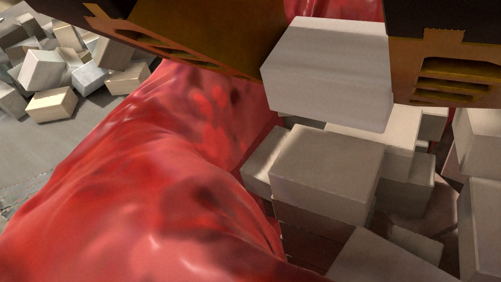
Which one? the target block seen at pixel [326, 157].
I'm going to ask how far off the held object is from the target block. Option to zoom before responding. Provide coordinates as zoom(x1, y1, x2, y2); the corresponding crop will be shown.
zoom(200, 0, 430, 230)
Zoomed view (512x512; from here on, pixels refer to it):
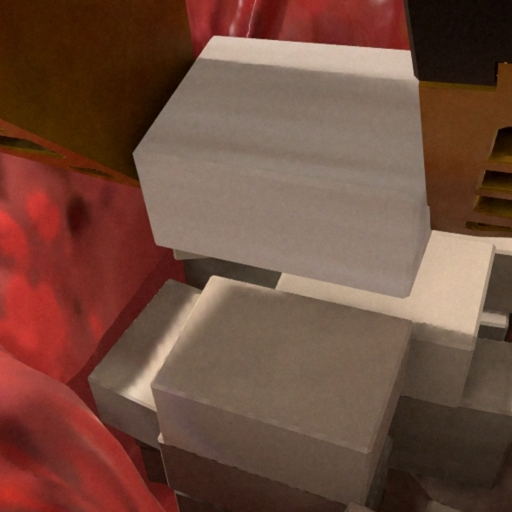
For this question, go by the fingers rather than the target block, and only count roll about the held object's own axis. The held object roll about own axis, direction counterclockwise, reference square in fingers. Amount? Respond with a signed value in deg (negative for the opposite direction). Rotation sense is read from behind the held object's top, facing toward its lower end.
-1.2
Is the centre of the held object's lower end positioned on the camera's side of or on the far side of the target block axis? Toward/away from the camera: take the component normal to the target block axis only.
Far side
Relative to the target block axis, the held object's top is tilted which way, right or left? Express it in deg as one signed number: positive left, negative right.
2.1
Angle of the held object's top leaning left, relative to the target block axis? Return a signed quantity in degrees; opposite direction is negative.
2.1
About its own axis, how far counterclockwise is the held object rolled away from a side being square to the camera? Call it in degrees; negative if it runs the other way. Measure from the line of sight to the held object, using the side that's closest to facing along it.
-20.0
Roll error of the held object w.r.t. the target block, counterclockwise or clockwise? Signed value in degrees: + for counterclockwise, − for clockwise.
-0.7
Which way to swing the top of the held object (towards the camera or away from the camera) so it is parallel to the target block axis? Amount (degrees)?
Away, 3.8 degrees
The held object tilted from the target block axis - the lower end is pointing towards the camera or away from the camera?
Away
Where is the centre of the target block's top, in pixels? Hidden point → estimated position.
(281, 351)
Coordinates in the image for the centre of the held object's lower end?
(303, 205)
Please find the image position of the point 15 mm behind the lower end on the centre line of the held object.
(300, 119)
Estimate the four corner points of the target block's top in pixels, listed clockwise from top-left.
(211, 271), (416, 318), (371, 454), (146, 384)
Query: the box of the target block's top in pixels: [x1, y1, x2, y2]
[146, 271, 416, 454]
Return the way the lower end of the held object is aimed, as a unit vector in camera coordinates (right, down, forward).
[0.22, 0.62, 0.75]
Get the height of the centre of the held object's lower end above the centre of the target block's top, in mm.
24.7 mm
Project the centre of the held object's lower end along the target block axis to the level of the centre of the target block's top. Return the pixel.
(302, 320)
